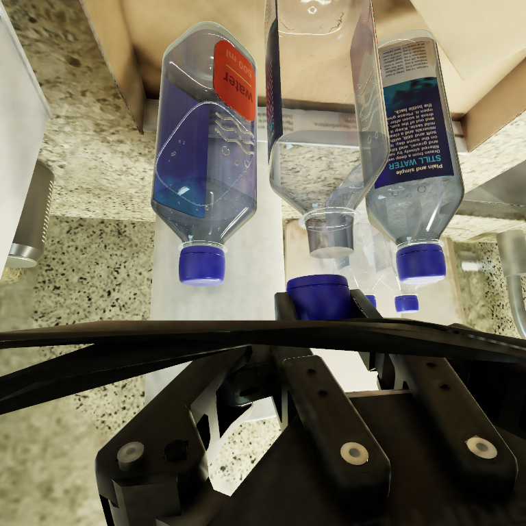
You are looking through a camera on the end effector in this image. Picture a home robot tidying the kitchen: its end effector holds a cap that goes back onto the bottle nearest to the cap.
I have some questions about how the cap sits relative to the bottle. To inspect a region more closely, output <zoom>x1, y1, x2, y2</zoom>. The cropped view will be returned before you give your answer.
<zoom>230, 190, 390, 350</zoom>
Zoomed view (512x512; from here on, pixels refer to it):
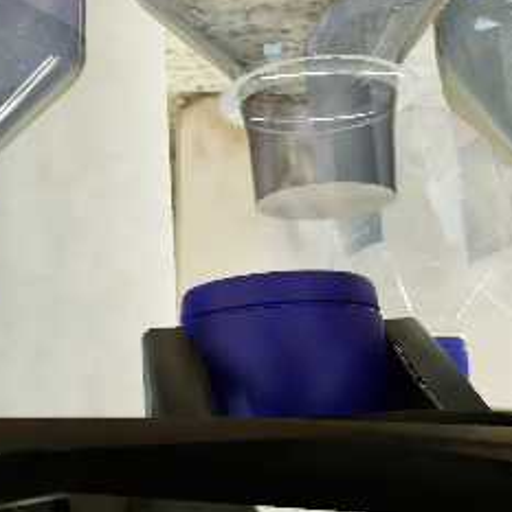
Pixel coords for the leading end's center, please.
(276, 289)
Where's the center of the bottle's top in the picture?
(325, 203)
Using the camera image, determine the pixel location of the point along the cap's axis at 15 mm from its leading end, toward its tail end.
(285, 387)
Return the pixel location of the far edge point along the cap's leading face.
(279, 305)
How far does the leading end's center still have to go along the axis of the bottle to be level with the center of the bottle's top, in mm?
17 mm
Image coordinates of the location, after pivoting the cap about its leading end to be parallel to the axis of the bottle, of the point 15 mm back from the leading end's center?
(282, 387)
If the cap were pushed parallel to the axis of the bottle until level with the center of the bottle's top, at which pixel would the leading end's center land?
(269, 185)
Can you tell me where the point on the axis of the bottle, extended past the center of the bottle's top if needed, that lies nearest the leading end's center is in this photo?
(332, 300)
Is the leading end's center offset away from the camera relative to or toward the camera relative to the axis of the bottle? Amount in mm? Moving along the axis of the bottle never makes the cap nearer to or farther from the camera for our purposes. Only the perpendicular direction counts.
Toward, 13 mm
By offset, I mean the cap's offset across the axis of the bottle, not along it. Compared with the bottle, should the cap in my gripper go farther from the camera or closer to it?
It should go farther from the camera.
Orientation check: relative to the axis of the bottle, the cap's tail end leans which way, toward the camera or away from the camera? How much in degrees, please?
Away, 1°
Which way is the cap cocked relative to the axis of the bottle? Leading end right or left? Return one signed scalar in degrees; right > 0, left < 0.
-1
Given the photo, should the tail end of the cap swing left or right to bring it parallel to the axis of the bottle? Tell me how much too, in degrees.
Left, 1°
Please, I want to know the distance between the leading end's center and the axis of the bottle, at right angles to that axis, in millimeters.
15 mm
